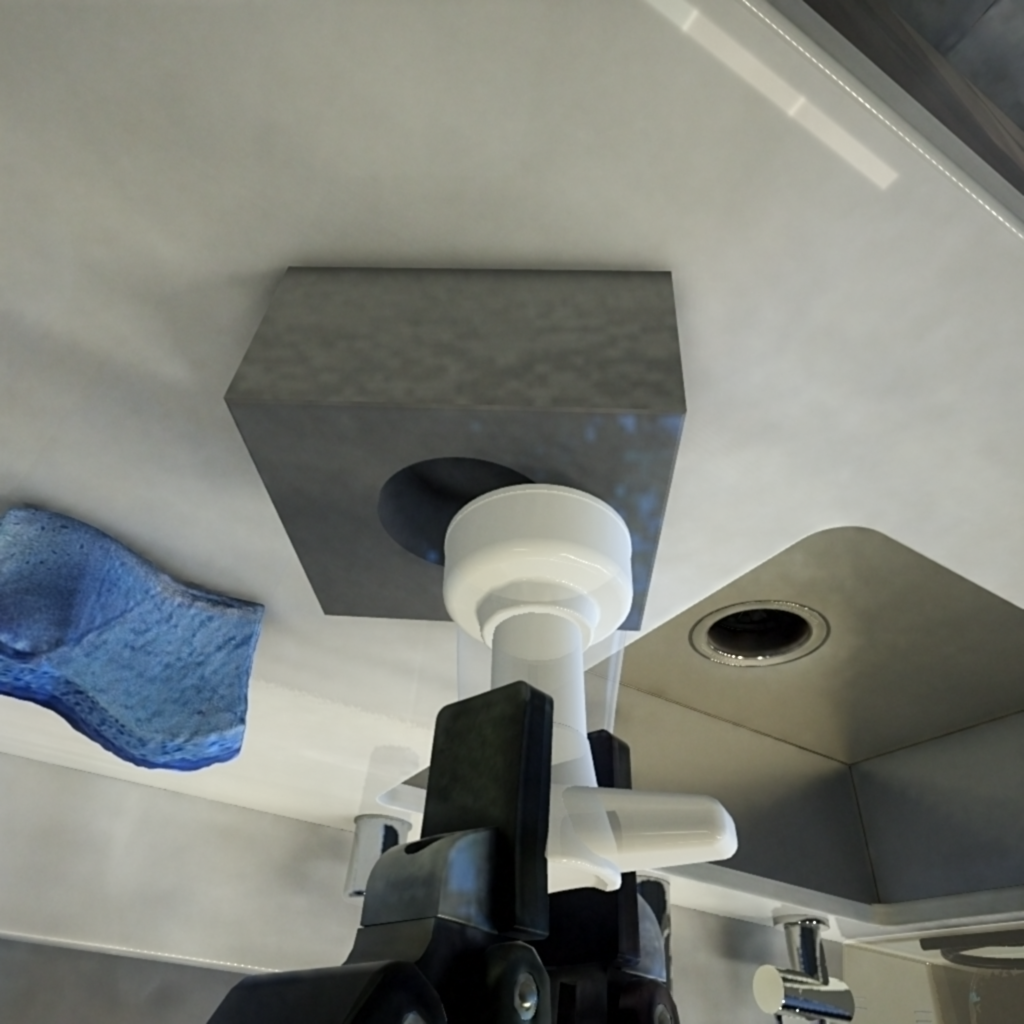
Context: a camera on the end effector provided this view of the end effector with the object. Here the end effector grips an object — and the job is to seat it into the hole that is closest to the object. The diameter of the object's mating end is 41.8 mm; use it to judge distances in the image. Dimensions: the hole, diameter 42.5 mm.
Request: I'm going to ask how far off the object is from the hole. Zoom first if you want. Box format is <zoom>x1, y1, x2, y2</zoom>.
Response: <zoom>240, 230, 770, 760</zoom>
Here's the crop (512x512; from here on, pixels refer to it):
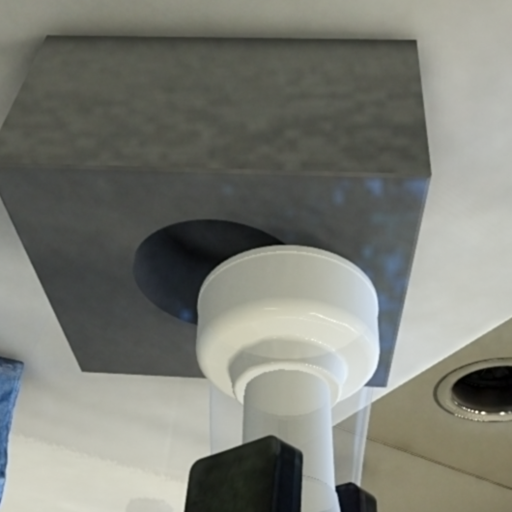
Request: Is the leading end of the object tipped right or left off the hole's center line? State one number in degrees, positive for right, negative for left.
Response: -2.3
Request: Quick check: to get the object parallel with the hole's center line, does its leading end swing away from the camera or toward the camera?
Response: Toward
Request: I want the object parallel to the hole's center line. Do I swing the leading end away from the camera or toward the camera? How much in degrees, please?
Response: Toward, 3.4 degrees
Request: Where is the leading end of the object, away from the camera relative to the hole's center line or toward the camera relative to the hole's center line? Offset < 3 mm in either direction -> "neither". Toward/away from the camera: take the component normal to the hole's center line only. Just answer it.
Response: neither
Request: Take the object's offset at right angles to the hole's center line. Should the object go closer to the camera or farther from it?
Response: Farther
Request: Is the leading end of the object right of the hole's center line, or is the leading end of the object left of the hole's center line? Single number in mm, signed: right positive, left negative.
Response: +16.8
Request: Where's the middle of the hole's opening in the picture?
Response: x=219, y=279
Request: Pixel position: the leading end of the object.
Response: x=287, y=307
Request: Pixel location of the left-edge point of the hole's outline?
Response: x=132, y=270
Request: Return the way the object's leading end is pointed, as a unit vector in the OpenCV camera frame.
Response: [0.03, -0.74, 0.67]
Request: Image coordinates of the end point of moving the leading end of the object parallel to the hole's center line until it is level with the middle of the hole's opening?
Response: x=289, y=283
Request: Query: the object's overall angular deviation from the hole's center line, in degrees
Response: 4.2 degrees
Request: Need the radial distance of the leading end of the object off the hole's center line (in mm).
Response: 16.8 mm
